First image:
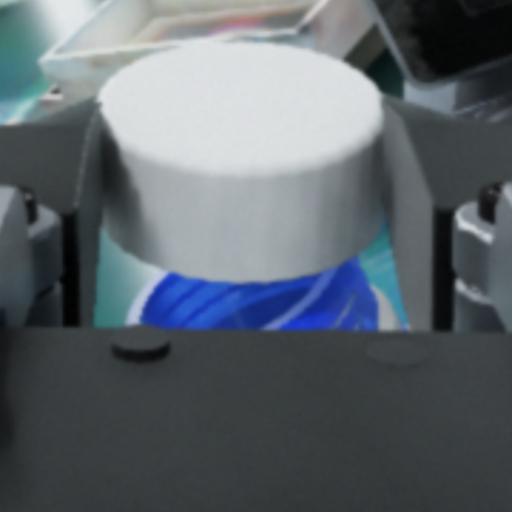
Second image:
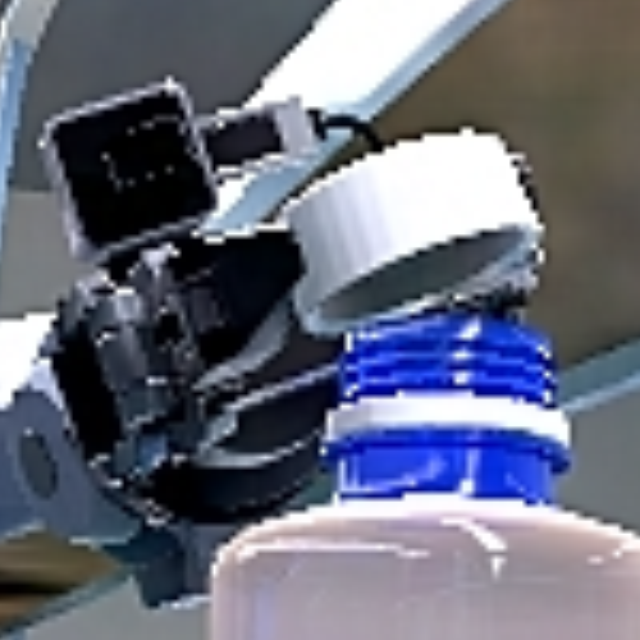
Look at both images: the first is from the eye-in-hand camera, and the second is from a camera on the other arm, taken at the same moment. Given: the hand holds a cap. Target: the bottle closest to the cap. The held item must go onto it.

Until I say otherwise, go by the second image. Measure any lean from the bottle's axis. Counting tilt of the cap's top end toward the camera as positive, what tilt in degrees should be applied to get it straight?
-4°

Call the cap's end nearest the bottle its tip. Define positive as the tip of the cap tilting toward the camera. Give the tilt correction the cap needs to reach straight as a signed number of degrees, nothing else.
4

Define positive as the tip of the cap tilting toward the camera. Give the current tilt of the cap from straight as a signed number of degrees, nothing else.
-4

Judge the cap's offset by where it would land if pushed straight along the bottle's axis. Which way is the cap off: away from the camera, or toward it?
toward

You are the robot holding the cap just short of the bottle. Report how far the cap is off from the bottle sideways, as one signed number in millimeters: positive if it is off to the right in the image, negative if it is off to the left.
-4 mm

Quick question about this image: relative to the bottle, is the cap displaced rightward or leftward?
It's displaced leftward.

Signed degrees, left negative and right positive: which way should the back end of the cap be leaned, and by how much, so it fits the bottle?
+24°

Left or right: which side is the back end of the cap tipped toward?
Left

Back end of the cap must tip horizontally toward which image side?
Right
